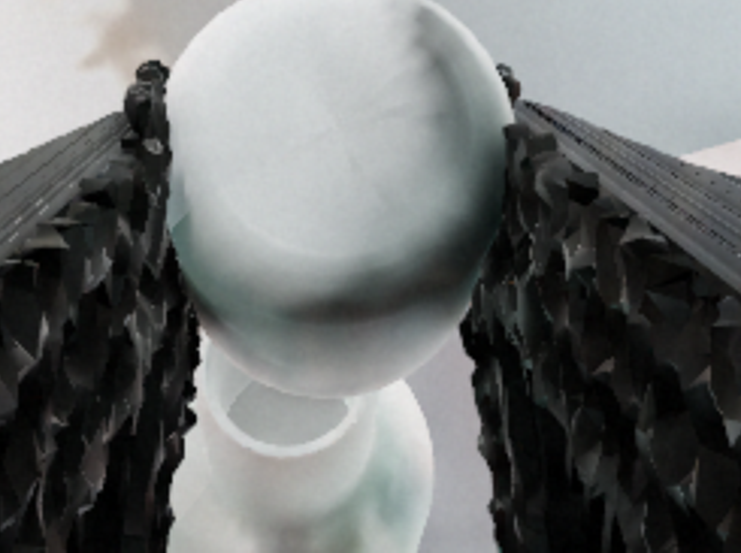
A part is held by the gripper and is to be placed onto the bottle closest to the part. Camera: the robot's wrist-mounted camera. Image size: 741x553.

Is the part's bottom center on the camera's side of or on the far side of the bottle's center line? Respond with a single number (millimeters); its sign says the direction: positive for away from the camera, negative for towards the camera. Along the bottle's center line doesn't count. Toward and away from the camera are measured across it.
-2.0
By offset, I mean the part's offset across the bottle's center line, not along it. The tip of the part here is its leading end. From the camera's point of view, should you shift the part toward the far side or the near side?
The far side
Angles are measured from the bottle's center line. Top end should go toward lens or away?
away
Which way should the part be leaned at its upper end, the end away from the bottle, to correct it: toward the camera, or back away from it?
Back away from it
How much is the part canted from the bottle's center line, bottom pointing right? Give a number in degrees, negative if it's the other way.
0
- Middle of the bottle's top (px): (288, 368)
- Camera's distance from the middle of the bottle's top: 16.1 cm
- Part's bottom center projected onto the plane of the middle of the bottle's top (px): (321, 388)
